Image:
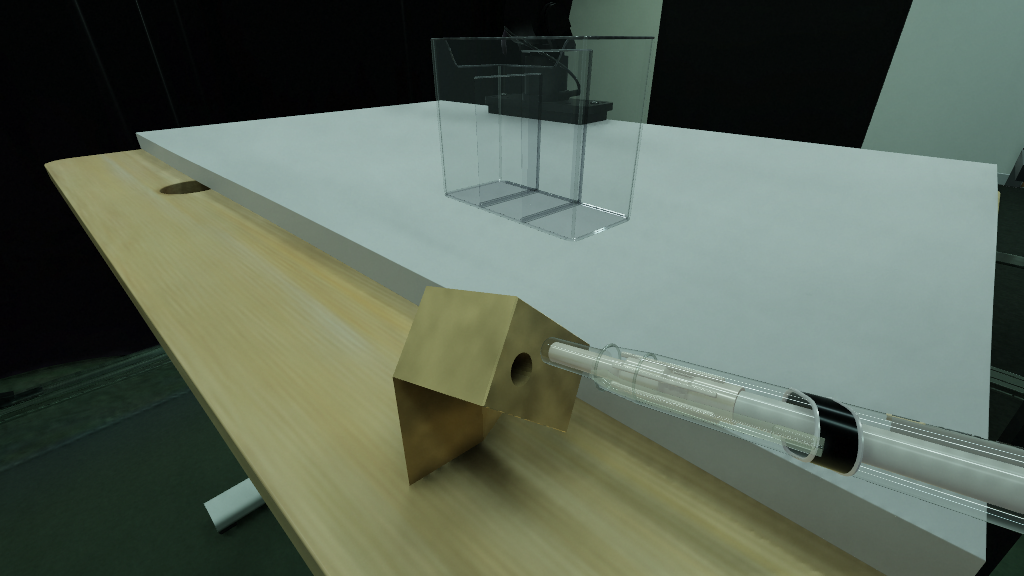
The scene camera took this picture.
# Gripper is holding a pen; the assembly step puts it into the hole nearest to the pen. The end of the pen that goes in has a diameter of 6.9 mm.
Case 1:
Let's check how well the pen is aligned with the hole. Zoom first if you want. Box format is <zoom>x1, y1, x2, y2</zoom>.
<zoom>500, 230, 720, 450</zoom>
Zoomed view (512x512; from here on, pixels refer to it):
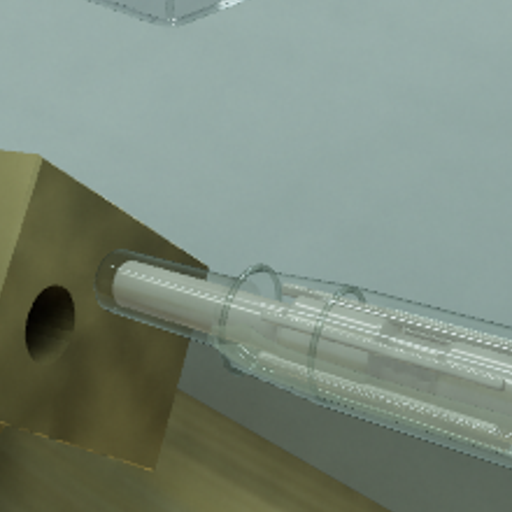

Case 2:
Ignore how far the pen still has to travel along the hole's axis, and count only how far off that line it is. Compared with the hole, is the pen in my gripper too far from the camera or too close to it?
It's too far from the camera.

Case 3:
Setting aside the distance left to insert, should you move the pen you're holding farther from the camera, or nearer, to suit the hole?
Nearer

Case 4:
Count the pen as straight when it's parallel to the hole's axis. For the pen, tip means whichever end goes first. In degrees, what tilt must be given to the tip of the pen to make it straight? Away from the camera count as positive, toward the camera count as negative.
-2°

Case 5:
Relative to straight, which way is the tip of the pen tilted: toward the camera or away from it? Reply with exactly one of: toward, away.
away
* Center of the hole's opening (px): [50, 324]
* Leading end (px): [110, 278]
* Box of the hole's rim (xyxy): [25, 284, 75, 364]
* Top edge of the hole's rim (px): [59, 285]
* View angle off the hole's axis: 54°
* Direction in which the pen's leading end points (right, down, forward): [-0.73, -0.15, 0.67]
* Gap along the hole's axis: 3 mm
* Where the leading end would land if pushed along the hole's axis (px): [88, 273]
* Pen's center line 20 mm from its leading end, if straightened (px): [286, 312]
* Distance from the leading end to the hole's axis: 8 mm
